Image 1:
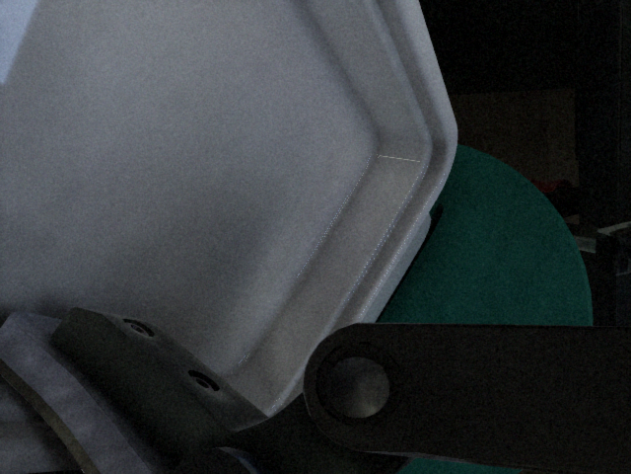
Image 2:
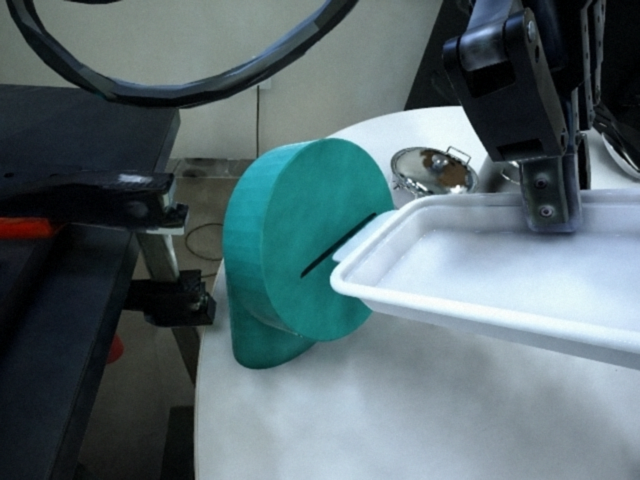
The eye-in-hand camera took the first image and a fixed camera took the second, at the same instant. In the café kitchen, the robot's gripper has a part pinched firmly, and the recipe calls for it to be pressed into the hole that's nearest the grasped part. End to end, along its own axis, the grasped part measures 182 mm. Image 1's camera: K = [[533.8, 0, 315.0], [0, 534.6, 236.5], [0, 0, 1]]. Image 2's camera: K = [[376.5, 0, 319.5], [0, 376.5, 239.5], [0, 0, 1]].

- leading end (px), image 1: [382, 305]
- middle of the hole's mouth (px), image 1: [383, 304]
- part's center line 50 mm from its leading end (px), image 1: [320, 258]
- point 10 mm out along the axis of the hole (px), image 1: [373, 297]
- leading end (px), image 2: [356, 234]
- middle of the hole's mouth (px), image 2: [341, 241]
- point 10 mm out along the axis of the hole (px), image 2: [354, 242]
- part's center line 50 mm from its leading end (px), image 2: [437, 239]
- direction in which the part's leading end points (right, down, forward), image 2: [-0.72, -0.05, 0.70]
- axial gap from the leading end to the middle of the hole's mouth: 12.5 mm
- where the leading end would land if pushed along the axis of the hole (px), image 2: [340, 233]
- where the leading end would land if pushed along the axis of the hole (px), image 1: [393, 313]
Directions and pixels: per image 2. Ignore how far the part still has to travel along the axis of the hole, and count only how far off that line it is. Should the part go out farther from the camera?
Yes
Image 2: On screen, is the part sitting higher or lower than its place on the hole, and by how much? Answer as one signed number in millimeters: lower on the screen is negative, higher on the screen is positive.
+4.4 mm
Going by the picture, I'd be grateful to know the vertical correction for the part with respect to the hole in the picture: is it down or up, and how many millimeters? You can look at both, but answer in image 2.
Down, 4.4 mm
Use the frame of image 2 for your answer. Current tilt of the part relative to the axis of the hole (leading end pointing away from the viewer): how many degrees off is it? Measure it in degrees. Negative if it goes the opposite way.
0
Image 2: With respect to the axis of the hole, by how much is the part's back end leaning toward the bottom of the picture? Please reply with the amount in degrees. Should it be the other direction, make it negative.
-1
